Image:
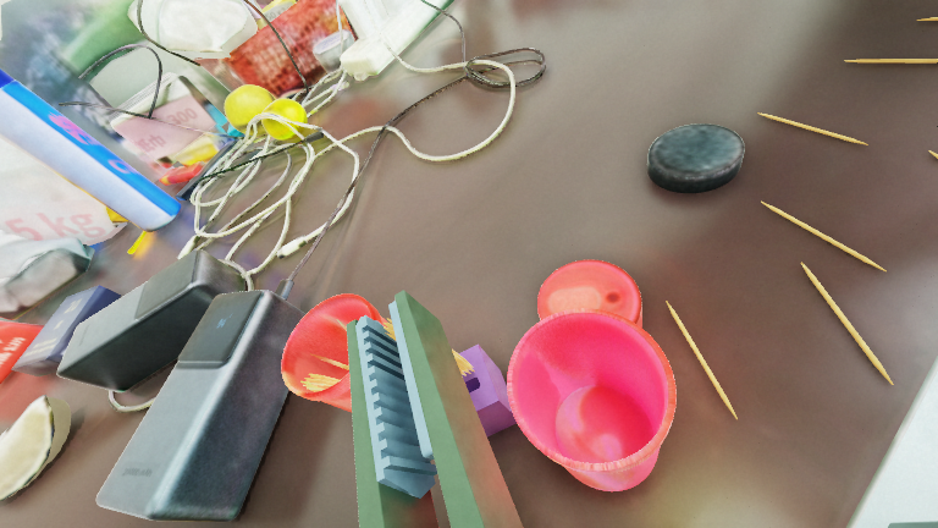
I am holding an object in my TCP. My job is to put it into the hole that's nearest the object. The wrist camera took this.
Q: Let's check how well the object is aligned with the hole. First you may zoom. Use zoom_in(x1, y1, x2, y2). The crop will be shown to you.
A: zoom_in(400, 330, 530, 460)
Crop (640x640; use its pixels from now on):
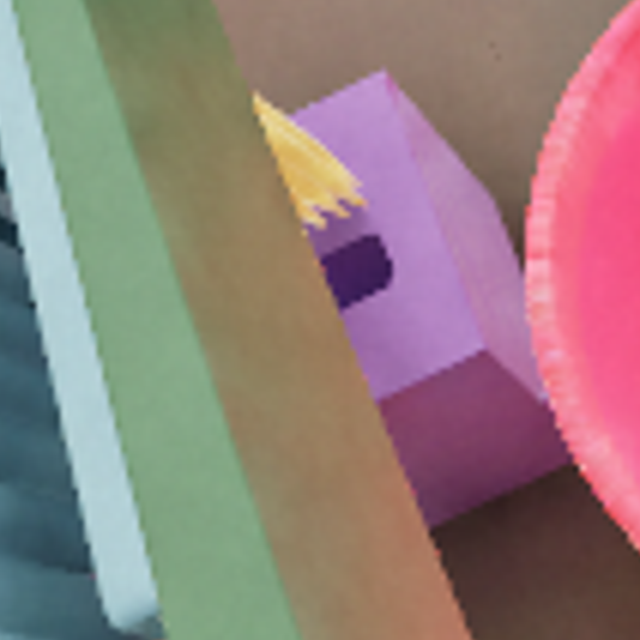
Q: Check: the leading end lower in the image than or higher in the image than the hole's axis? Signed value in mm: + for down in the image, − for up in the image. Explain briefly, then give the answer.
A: Leading end at (325, 217), hole at (333, 282)
Gap along the axis ≈ 3.4 mm
Pushed straight in, it lands at (338, 229)
Its miss has a component of 51.8 px up in the image
Scale that way ≈ 10.86 px/mm
Offset = 51.8 / 10.86 = 4.8 mm
Answer: -4.8
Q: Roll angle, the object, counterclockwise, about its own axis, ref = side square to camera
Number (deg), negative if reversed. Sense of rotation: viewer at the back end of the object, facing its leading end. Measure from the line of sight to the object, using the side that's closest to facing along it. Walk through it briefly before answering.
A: Across its leading end, its midline runs from (285, 240) to (366, 194)
Square to the camera, that would run from (299, 259) to (351, 176)
So it's rolled about 32° clockwise
Answer: -32
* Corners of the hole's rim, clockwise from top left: (269, 281), (379, 228), (398, 282), (285, 336)
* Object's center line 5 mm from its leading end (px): (302, 201)
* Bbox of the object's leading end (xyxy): [280, 181, 371, 253]
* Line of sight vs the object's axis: 29 degrees
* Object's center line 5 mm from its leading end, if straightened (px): (305, 198)
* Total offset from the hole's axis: 4.8 mm
